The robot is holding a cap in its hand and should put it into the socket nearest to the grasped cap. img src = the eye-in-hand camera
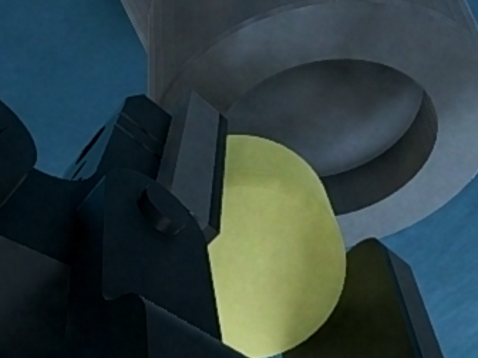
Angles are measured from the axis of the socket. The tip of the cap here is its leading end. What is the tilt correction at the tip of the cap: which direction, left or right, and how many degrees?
Right, 2°
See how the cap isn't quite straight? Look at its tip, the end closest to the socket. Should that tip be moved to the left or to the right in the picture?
Right
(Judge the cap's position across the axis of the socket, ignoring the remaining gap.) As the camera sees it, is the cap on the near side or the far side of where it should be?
the far side
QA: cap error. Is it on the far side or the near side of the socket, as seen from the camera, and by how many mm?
Far side, 4.8 mm
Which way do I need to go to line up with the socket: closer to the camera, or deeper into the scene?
Closer to the camera.
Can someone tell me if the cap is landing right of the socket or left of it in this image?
It's landing left of it.
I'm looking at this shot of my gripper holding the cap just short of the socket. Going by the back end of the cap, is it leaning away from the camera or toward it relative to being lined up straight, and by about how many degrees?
Toward the camera, 27°
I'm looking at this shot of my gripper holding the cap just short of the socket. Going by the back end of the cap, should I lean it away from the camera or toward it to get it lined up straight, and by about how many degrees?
Away from the camera, 27°
